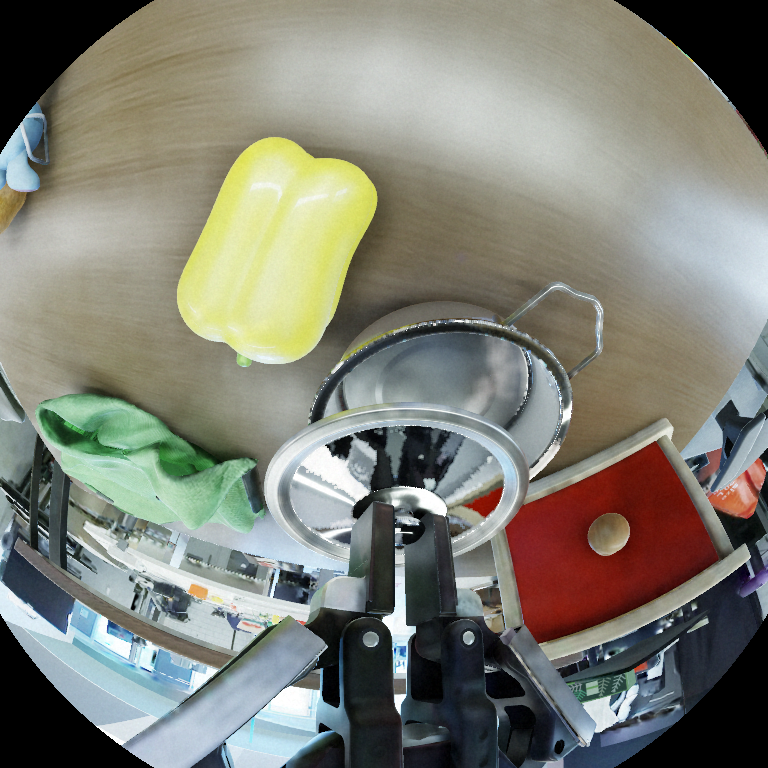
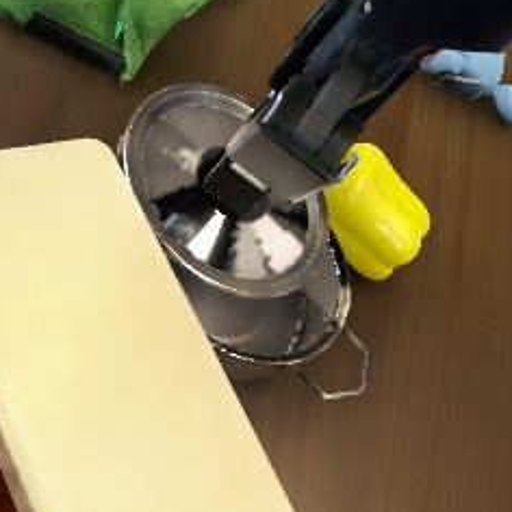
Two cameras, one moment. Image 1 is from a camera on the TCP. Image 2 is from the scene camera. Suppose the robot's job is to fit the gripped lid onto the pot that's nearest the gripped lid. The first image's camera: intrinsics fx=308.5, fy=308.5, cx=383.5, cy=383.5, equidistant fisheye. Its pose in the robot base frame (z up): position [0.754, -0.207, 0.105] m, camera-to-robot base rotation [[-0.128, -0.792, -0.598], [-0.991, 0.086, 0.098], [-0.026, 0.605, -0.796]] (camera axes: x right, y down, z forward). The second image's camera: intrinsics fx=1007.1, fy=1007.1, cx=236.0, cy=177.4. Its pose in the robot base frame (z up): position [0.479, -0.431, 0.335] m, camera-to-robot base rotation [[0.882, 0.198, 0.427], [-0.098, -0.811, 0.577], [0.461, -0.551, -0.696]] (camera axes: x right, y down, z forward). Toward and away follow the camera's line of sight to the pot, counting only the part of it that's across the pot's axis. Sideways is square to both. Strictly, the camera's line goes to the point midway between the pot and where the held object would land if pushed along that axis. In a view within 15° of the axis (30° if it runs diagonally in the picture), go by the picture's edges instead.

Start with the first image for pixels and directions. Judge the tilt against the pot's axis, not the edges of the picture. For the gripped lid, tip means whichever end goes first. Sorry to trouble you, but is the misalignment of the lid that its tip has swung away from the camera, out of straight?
Yes
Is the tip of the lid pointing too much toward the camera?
No
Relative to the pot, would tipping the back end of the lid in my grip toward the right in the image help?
No
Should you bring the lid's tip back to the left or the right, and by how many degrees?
The right, 3°
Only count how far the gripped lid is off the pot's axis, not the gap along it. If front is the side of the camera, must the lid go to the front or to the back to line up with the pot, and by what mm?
To the front, 15.3 mm.
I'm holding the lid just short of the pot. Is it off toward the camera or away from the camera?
It's off away from the camera.
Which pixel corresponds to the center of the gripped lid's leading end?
(398, 506)
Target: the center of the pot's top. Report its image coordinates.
(445, 446)
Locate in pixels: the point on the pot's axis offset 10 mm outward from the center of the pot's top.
(448, 468)
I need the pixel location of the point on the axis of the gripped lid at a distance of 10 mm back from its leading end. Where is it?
(399, 529)
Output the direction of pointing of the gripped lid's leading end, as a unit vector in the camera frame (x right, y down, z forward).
[-0.02, -0.53, 0.85]
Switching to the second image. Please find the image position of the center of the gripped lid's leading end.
(228, 188)
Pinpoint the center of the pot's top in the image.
(248, 252)
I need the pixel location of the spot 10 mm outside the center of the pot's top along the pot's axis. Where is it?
(260, 240)
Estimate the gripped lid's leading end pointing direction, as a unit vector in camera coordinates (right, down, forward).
[-0.54, 0.48, 0.69]
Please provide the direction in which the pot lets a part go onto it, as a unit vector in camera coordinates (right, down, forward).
[-0.46, 0.55, 0.70]
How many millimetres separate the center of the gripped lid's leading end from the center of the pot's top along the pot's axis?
15.0 mm
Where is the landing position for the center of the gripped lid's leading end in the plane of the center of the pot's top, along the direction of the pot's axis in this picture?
(211, 208)
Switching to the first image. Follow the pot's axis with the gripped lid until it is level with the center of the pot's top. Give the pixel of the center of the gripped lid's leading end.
(398, 474)
